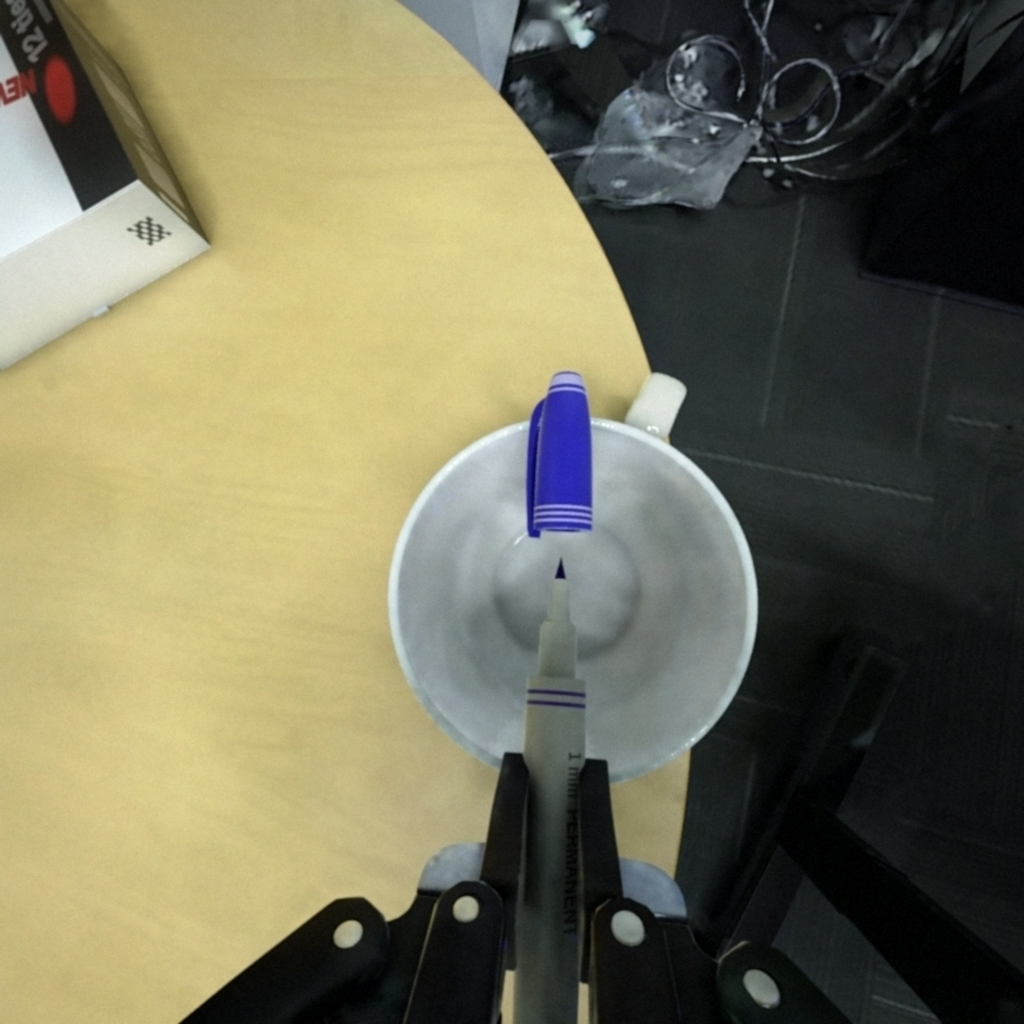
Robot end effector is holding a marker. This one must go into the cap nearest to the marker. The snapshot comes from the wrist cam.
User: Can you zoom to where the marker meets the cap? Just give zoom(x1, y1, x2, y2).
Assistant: zoom(490, 480, 650, 640)
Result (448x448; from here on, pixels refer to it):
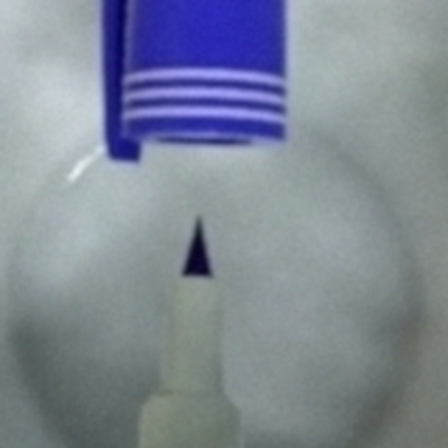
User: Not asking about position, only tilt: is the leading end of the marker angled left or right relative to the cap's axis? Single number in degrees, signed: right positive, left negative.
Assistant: 0
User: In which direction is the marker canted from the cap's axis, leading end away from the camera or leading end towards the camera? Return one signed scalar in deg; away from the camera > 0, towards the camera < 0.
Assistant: 16
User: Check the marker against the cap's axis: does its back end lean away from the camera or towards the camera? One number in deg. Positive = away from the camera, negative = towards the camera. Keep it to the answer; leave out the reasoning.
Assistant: -16
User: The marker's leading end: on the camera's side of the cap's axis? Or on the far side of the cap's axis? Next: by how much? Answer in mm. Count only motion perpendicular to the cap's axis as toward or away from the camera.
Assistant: Unclear from this view: probably between 13.0 mm to the camera's side and 3.0 mm to the far side. I'd look again from closer, or from another side.
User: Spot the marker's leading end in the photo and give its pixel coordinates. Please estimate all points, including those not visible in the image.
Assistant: x=199, y=210
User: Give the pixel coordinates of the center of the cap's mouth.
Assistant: x=203, y=140
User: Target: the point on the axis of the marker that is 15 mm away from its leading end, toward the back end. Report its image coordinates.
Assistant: x=194, y=351
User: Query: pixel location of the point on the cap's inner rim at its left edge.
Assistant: x=154, y=139
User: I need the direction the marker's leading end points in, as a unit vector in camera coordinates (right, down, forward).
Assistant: [0.07, -0.92, 0.38]
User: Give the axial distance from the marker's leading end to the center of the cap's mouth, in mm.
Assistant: 7.9
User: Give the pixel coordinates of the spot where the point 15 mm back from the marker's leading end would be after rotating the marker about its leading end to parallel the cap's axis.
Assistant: x=195, y=353
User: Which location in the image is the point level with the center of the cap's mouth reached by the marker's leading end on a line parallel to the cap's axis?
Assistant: x=201, y=135
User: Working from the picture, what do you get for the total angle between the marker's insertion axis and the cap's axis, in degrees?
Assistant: 16
